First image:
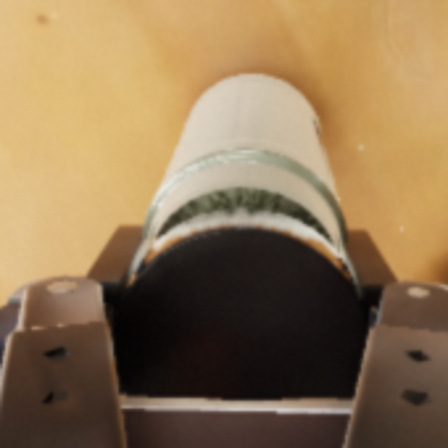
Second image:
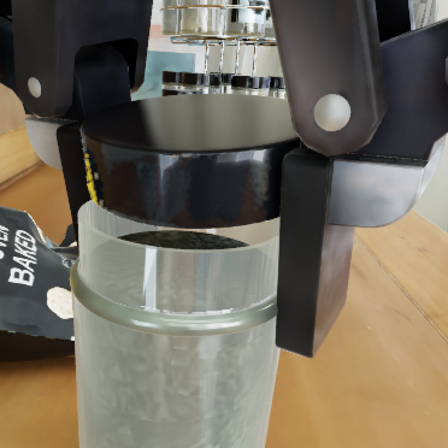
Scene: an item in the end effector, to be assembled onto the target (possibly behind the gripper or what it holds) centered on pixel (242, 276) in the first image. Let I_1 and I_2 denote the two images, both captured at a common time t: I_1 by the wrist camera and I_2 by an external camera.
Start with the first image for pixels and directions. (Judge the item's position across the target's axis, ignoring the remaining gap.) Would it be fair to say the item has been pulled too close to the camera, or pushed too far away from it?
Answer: pushed
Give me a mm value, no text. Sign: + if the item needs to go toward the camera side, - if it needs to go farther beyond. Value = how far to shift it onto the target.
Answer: 6.3
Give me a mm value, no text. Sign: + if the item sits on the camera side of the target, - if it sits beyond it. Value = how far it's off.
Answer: -6.3
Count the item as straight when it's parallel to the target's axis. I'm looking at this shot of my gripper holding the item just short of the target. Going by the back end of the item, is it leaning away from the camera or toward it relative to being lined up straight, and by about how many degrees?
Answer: Toward the camera, 9°
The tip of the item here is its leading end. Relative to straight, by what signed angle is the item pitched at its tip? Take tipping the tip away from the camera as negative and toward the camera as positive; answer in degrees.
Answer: -9°
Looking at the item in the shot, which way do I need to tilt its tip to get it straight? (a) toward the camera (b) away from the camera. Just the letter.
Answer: a
